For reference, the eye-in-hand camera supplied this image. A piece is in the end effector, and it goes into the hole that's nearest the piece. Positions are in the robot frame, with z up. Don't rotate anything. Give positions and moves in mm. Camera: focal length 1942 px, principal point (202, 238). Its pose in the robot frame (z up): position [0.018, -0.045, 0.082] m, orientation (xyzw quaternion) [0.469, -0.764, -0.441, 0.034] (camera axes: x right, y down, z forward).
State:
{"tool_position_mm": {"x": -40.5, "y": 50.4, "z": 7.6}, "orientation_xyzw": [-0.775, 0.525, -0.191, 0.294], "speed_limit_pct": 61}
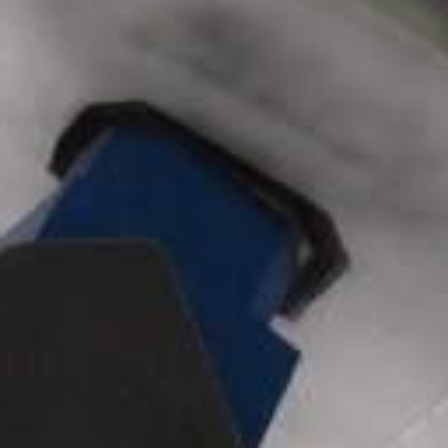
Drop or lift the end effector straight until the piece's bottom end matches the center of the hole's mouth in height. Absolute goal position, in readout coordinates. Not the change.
{"x": -40.5, "y": 50.4, "z": 5.8}
